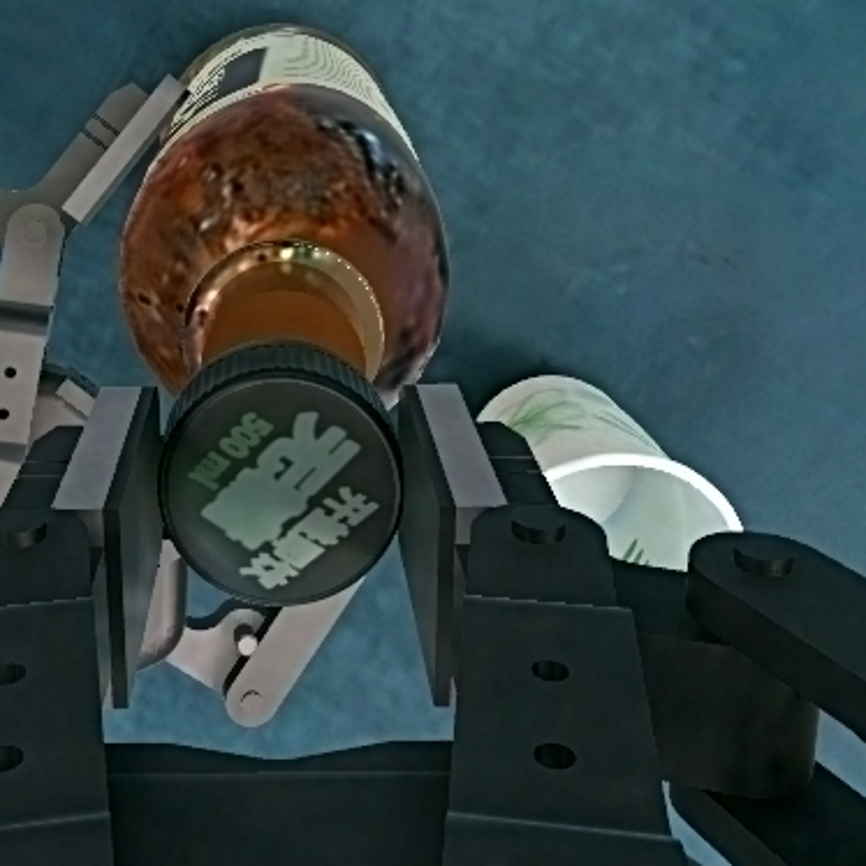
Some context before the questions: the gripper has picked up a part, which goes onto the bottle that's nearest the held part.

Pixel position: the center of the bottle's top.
[283, 369]

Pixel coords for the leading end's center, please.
[278, 451]

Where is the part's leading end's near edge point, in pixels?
[287, 338]

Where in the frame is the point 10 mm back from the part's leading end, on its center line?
[278, 474]

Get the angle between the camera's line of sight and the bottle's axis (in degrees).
20

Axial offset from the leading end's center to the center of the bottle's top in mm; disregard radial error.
25 mm

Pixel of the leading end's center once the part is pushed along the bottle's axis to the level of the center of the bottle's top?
[283, 385]

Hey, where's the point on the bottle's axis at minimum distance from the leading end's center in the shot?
[277, 433]

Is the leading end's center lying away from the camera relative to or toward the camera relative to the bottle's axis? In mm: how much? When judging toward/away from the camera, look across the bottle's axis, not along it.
2 mm away

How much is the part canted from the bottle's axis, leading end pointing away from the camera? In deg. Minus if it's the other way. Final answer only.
7

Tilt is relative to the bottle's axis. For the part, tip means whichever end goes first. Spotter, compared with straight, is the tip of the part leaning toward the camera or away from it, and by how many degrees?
Away from the camera, 7°

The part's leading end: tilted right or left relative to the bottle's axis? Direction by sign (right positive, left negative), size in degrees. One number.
-1

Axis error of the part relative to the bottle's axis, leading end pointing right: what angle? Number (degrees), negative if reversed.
-1
